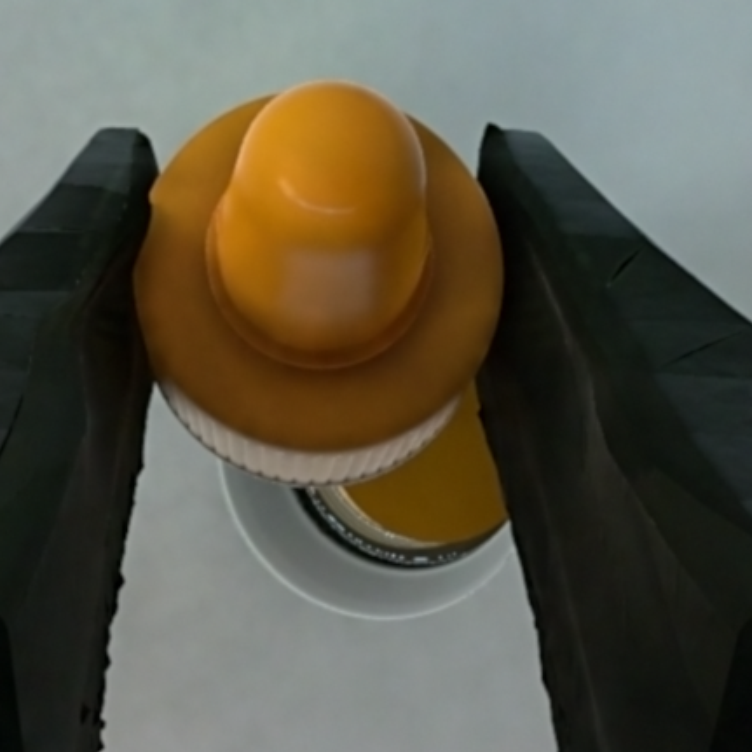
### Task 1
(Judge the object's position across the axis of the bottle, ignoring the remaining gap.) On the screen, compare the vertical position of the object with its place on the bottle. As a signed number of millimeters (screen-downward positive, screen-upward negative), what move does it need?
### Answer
+9.5 mm

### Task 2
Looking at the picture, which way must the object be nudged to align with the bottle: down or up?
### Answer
Down

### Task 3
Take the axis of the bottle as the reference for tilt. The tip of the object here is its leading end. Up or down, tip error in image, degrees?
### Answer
Down 4.9°

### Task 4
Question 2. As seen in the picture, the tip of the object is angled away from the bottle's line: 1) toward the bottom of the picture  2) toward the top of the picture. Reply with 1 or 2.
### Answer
1

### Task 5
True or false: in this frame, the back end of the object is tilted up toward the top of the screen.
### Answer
True

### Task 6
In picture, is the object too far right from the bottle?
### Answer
No
